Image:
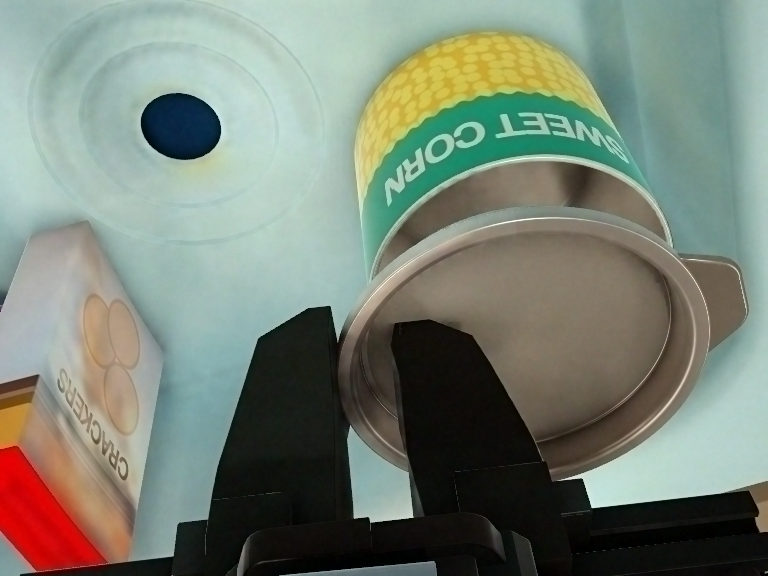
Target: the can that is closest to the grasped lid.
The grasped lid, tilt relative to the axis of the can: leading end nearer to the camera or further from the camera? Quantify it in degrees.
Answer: 1 degree further
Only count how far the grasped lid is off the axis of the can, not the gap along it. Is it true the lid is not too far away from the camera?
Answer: Yes
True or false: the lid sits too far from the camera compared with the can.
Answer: False
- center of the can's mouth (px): [521, 288]
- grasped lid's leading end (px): [513, 335]
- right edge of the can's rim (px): [667, 245]
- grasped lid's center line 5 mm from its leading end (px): [518, 355]
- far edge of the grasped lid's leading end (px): [543, 434]
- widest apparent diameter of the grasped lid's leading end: 319 px
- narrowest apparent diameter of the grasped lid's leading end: 229 px
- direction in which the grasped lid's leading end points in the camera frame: [-0.07, -0.63, 0.78]
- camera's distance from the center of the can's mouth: 17.6 cm
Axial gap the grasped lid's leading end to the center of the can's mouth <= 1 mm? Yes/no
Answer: no
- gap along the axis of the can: 20.2 mm
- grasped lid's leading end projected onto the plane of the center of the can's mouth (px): [493, 264]
